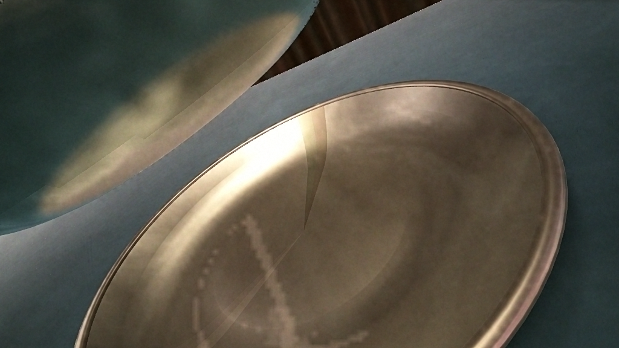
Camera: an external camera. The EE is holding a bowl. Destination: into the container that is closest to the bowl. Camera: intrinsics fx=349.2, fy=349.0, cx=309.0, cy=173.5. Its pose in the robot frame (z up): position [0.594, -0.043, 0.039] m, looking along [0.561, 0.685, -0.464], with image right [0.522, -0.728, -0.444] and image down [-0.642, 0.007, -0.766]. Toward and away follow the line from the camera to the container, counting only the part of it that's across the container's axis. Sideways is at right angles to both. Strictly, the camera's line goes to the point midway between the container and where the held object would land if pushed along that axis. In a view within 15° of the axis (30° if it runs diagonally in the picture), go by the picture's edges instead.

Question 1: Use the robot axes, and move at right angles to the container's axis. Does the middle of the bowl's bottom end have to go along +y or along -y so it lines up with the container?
-y

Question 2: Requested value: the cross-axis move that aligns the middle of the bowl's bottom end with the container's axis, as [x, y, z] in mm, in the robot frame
[5.8, -7.6, 0.0]

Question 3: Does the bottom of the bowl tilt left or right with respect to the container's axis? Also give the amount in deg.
Right, 5.0°

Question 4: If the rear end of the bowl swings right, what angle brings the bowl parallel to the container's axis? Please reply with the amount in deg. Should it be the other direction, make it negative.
5.0

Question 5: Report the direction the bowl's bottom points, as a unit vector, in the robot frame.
[0.08, -0.04, -1.00]

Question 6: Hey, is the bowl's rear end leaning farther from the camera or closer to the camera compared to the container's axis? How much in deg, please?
Closer, 0.1°

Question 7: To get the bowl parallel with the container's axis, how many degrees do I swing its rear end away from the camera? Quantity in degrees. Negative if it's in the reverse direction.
0.1

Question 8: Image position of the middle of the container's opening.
(282,198)

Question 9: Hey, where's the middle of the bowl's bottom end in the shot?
(179,105)

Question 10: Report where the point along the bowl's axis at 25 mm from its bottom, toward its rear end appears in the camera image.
(99,13)

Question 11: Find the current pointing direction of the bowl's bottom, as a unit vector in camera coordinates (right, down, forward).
[0.51, 0.71, 0.48]

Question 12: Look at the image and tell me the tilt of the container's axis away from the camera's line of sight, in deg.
61.2°

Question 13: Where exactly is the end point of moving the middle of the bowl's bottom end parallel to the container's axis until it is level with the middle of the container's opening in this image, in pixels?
(254,210)
